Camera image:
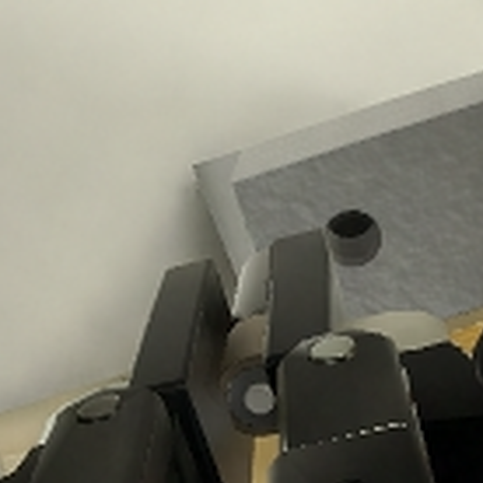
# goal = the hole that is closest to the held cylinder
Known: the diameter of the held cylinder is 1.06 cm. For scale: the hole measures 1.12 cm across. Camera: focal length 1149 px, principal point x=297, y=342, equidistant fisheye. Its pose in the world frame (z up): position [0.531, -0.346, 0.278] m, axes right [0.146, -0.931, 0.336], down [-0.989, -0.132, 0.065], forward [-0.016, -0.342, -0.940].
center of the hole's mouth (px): x=352, y=238

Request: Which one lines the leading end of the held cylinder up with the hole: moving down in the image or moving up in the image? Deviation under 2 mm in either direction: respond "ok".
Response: down

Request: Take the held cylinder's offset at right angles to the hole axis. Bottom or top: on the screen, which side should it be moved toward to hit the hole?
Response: bottom

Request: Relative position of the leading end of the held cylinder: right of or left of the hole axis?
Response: left

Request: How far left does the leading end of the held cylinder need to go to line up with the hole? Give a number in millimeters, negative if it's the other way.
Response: -13.0
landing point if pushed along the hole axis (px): x=284, y=212
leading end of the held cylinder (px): x=275, y=280
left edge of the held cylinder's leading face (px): x=240, y=280
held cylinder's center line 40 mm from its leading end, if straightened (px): x=262, y=376

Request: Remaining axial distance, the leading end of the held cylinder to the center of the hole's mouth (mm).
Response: Hard to tell when looking along the axis: about 26 to 49 mm. A side view would help.

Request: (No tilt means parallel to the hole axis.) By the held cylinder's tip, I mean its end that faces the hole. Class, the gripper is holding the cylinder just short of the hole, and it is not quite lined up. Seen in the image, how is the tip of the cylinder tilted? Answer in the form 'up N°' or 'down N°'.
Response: up 2°

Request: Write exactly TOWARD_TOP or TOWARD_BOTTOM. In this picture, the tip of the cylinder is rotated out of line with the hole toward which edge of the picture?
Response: TOWARD_TOP
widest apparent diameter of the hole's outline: 59 px
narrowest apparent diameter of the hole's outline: 57 px

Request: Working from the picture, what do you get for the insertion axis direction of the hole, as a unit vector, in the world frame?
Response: [0.32, -0.30, -0.90]

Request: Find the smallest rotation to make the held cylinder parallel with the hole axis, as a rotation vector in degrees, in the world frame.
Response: [0, 2, -1]
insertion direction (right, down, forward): [0.02, -0.33, 0.94]

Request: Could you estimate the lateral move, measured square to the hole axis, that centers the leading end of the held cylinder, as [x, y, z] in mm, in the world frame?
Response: [-3.0, -13.2, 3.3]

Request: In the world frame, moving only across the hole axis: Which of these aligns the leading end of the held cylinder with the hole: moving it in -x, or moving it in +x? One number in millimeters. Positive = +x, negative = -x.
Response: -3.0
